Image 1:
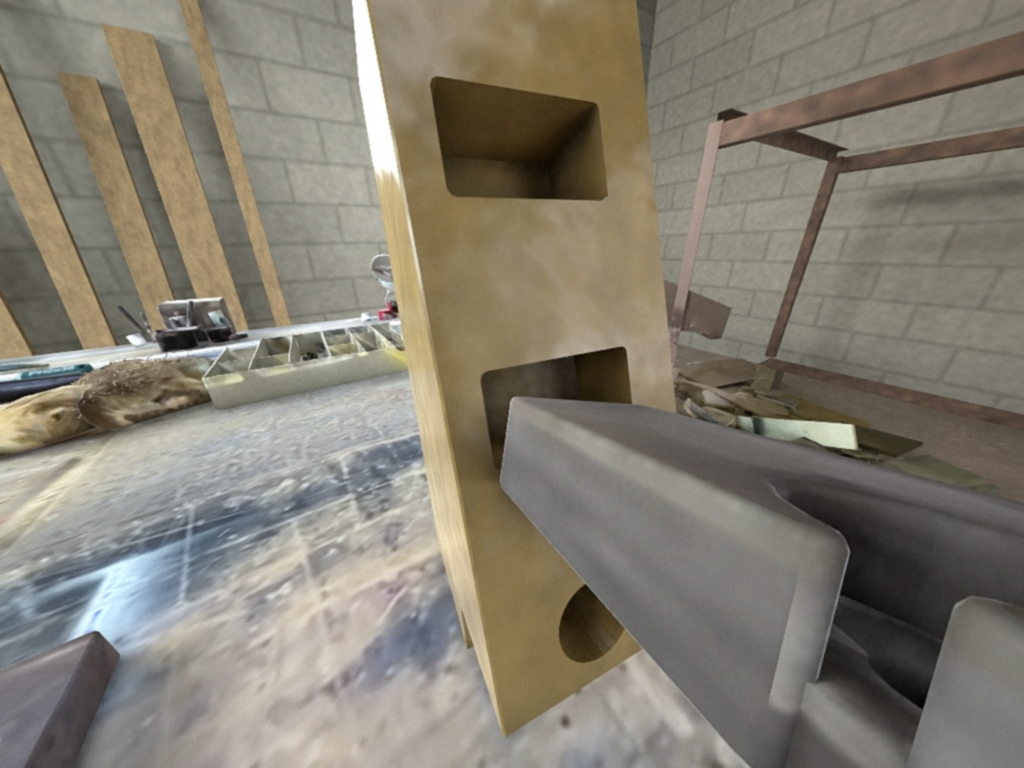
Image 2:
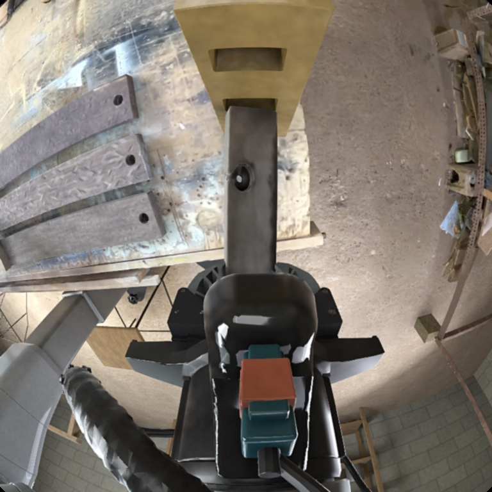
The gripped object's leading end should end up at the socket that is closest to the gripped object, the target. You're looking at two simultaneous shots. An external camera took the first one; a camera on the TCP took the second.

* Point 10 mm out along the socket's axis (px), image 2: (250, 115)
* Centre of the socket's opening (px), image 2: (250, 104)
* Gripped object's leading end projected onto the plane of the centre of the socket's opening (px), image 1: (569, 439)
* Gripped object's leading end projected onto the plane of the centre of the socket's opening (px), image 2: (250, 109)
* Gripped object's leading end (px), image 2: (250, 111)
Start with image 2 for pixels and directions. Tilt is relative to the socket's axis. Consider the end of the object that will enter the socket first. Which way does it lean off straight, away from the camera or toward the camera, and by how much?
Toward the camera, 3.9°
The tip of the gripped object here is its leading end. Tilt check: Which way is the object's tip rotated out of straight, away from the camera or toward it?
The tip is rotated 3.9° toward the camera.
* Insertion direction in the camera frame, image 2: [0.00, -0.99, -0.12]
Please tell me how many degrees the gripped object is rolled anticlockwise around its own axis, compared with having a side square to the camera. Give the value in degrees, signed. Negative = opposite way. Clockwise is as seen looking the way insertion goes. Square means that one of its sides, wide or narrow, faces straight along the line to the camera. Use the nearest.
-14.0
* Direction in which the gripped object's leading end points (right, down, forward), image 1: [-0.39, -0.12, 0.91]
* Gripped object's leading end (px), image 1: (572, 440)
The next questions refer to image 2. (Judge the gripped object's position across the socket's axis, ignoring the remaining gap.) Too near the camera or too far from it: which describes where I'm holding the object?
Too far from it.
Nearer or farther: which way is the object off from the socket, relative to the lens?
Farther
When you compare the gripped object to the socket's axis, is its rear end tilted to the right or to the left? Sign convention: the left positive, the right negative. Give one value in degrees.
-0.3
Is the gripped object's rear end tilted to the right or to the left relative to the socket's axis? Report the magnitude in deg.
Right, 0.3°
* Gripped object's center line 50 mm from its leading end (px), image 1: (813, 559)
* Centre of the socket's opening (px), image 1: (565, 403)
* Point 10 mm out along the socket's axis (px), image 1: (588, 408)
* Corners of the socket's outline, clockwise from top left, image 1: (478, 372), (625, 345), (635, 428), (495, 471)
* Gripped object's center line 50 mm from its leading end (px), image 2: (250, 165)
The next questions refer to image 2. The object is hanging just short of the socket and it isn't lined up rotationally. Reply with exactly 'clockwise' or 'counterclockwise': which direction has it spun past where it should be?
clockwise
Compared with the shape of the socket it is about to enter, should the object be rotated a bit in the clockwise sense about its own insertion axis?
No
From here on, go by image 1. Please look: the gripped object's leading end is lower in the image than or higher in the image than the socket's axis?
Lower
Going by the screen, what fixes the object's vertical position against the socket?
Bring it higher
